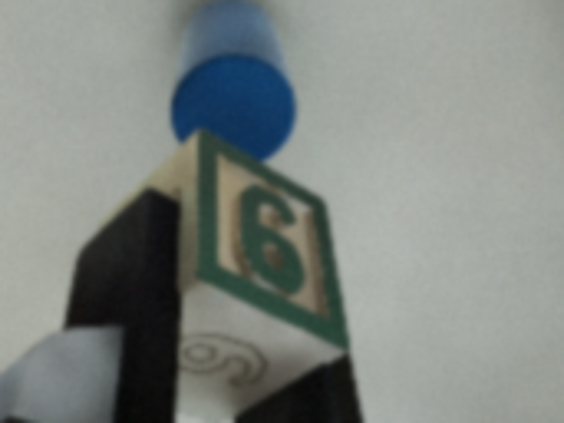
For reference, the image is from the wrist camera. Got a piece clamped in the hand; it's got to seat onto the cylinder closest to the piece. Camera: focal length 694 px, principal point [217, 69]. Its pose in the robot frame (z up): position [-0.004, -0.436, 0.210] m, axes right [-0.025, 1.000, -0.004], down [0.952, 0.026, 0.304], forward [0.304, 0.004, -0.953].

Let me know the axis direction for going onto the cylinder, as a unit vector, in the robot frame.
[0.00, 0.00, -1.00]
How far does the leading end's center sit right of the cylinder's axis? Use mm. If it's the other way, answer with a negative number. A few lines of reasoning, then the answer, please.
Leading end at [211, 209], cylinder at [233, 115]
Gap along the axis ≈ 34.0 mm
Pushed straight on, it lands at [213, 136]
Its miss has a component of 20.1 px left
Scale that way ≈ 4.33 px/mm
Offset = 20.1 / 4.33 = 4.6 mm
So: -4.6
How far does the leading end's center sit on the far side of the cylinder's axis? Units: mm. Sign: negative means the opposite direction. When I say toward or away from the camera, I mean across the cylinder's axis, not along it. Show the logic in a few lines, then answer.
Leading end at [211, 209], cylinder at [233, 115]
Gap along the axis ≈ 34.0 mm
Pushed straight on, it lands at [213, 136]
Its miss has a component of 21.4 px farther from the camera
Scale that way ≈ 4.02 px/mm
Offset = 21.4 / 4.02 = 5.3 mm
So: 5.3
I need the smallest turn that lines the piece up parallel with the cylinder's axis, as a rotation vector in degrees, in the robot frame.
[1, -20, 0]
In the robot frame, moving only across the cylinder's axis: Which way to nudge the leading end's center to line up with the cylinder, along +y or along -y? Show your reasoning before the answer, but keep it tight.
Move right ≈ 4.6 mm, along [-0.04, 1.00, 0.00]
Move farther from the camera ≈ -5.3 mm, along [1.00, 0.04, 0.00]
y: 4.6 × 1.0 + -5.3 × 0.04 = 4.4 mm
So: +y
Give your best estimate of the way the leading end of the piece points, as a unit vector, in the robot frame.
[-0.34, -0.02, -0.94]
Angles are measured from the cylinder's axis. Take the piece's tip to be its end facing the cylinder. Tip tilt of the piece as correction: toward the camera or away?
As correction, the tip should be tilted 20° away from the camera.
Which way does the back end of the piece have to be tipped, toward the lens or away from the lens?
Toward the lens
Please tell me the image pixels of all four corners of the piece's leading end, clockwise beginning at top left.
[99, 218], [199, 124], [325, 200], [221, 278]
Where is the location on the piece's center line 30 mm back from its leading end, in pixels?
[212, 361]
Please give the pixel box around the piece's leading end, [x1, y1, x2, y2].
[99, 124, 325, 278]
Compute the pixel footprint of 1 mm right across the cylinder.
4.3
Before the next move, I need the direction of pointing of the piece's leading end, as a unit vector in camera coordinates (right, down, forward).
[-0.01, -0.61, 0.79]
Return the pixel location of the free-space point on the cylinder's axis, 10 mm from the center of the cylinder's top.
[234, 132]
